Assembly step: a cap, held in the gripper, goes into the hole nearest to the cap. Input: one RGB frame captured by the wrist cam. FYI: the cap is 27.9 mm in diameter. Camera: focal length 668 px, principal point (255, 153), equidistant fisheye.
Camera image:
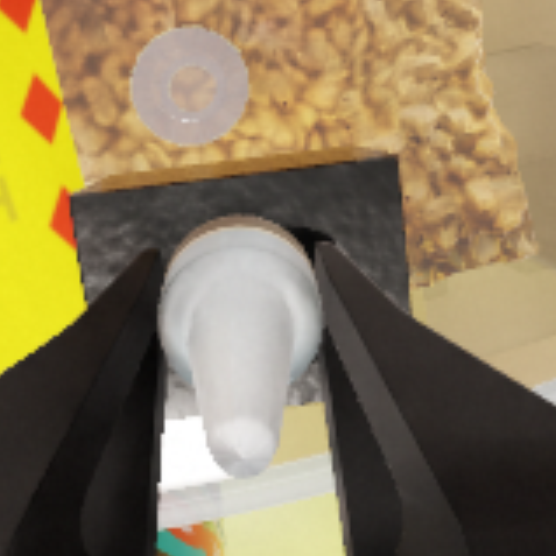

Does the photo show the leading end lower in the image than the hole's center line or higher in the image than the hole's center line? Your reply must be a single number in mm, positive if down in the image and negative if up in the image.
-3
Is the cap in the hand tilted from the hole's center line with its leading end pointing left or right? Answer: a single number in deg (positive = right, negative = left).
0
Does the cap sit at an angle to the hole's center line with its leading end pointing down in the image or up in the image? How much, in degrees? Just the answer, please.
up, 4°
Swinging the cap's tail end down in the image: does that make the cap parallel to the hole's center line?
no
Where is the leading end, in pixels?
(239, 286)
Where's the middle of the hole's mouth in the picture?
(288, 299)
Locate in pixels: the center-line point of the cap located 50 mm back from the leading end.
(244, 419)
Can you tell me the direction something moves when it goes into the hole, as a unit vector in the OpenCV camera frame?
[-0.04, -0.05, 1.00]
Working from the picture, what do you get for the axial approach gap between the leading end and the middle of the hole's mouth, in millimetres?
3 mm
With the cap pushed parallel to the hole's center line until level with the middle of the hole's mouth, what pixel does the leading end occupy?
(239, 282)
